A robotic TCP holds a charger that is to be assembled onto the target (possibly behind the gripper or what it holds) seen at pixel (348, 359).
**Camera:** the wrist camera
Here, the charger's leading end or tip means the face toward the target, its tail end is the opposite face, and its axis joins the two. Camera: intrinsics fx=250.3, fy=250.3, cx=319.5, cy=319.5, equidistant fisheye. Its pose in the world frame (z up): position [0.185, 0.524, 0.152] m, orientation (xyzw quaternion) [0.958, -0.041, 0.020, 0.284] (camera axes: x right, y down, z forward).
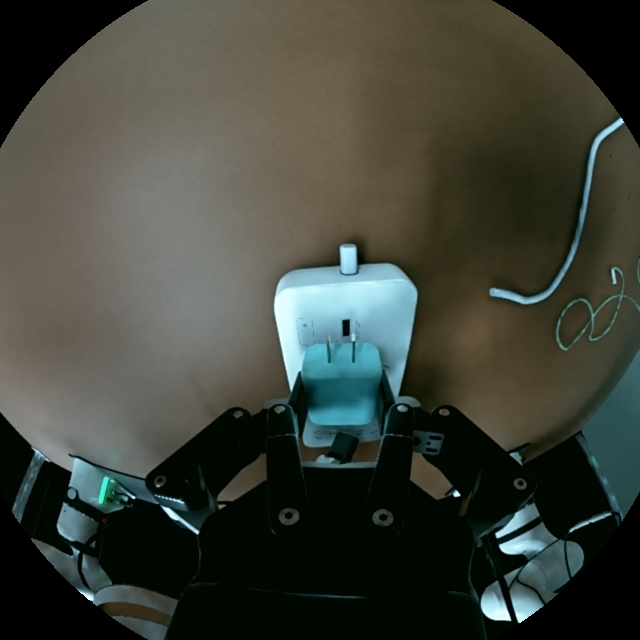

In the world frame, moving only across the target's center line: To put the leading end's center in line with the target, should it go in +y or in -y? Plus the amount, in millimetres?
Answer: -y, 3.7 mm
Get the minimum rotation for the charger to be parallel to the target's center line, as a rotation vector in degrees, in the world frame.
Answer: [0, 7, 0]
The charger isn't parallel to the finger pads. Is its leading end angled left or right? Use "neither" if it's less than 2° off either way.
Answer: neither
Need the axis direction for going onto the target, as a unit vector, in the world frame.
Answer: [0.00, 0.00, -1.00]
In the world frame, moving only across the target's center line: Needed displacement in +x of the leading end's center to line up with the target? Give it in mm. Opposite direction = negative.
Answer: 6.4
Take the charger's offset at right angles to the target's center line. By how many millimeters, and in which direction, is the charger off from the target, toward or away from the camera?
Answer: 4.6 mm toward the camera
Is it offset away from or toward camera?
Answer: Toward
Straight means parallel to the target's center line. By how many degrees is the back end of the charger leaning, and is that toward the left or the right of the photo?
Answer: 7°, toward the left.
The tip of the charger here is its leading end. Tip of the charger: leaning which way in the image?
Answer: Right
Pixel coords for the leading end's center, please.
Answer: (341, 368)
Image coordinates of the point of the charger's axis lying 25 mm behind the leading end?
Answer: (341, 399)
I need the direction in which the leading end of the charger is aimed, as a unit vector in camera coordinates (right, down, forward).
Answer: [0.06, -0.55, 0.83]
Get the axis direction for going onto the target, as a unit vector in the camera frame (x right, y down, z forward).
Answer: [-0.06, -0.54, 0.84]
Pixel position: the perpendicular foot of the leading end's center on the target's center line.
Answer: (351, 371)
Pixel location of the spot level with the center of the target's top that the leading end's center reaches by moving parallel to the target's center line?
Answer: (339, 356)
